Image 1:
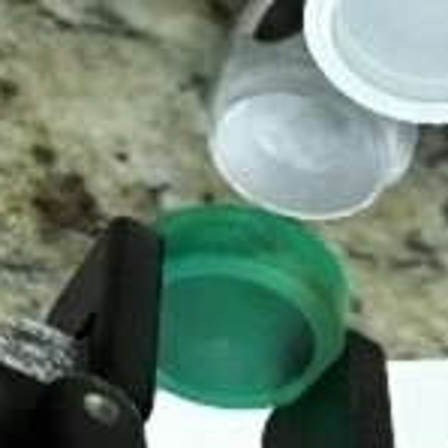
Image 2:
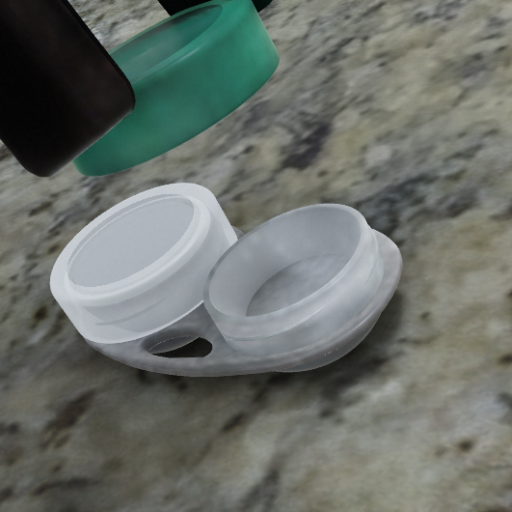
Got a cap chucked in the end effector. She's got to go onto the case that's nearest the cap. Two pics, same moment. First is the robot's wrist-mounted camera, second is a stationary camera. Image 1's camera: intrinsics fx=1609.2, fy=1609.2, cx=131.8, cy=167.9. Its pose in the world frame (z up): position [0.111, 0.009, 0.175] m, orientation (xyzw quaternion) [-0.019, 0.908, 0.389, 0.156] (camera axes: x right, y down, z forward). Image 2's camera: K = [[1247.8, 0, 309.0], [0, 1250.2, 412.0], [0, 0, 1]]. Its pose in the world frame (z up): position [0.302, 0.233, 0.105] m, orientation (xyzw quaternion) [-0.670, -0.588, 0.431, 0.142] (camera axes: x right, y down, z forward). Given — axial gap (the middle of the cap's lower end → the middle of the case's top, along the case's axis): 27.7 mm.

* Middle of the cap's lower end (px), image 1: (233, 286)
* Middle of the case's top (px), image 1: (296, 156)
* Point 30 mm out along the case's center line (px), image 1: (244, 313)
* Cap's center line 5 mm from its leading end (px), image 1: (228, 314)
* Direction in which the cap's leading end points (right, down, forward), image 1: [0.17, -0.67, 0.72]
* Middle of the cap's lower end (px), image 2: (178, 113)
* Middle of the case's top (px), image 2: (282, 259)
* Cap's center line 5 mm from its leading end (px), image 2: (159, 79)
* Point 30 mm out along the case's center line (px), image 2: (187, 85)
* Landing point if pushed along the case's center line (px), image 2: (267, 272)
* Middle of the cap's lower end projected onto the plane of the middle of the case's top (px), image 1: (282, 143)
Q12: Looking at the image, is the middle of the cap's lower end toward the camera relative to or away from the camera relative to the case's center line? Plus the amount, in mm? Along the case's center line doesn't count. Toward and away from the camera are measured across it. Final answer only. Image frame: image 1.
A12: Toward, 1.7 mm
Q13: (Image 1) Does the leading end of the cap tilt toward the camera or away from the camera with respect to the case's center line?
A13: Away
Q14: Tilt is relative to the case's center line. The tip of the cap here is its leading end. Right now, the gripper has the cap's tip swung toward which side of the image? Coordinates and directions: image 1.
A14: Left
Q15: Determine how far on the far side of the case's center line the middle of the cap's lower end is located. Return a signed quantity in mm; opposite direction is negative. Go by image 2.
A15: -1.1
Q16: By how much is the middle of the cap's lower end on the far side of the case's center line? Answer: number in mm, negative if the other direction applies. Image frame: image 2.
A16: -1.1
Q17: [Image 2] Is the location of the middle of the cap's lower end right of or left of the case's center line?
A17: Left
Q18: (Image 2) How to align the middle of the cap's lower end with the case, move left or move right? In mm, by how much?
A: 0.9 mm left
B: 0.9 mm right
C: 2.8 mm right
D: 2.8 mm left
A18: C
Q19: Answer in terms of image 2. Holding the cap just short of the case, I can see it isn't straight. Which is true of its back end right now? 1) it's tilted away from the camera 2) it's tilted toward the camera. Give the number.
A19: 1
